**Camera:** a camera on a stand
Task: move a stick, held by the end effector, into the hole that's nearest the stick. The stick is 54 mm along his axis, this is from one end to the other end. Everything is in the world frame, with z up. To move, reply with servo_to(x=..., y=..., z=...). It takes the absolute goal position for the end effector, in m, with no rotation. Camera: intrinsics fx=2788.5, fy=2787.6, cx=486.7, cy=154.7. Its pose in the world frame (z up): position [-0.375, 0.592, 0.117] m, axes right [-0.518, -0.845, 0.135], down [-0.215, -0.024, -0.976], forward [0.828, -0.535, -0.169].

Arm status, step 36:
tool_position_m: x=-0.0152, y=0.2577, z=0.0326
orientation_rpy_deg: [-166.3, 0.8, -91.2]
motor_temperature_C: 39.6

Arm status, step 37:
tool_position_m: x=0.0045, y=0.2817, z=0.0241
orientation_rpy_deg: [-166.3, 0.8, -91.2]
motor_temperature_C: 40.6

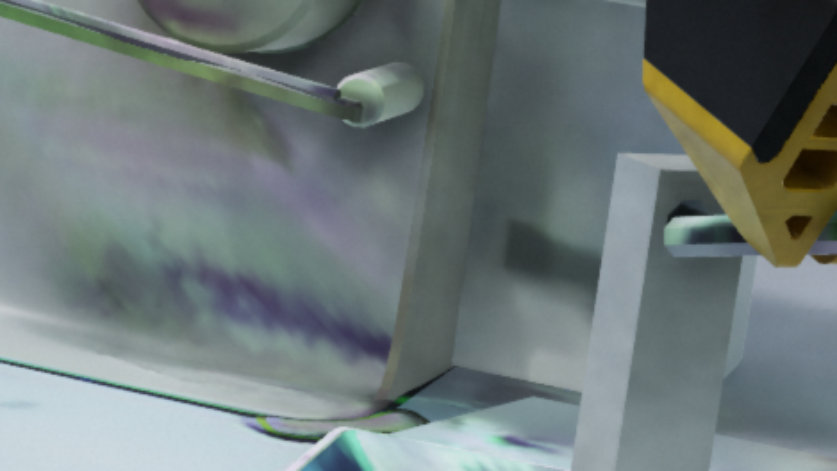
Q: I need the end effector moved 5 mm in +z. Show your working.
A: Now at x=0.0045, y=0.2817, z=0.0241
Move by x=0.0000, y=0.0000, z=0.0050
x: 0.0045 + 0.0000 = 0.0045
y: 0.2817 + 0.0000 = 0.2817
z: 0.0241 + 0.0050 = 0.0291
=> servo_to(x=0.0045, y=0.2817, z=0.0291)

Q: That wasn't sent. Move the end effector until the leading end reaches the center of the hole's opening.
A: servo_to(x=0.0085, y=0.2772, z=0.0252)
